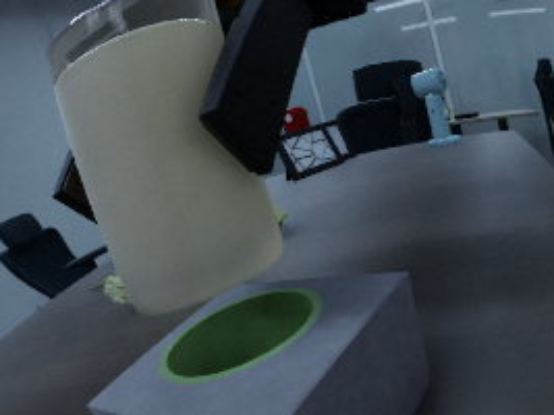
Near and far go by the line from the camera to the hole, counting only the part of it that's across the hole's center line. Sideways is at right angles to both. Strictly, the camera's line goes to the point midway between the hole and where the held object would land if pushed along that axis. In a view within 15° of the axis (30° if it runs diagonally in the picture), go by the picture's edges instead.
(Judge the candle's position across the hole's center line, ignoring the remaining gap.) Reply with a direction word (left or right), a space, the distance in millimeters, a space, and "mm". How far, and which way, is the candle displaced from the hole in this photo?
left 2 mm
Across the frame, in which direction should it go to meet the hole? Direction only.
right
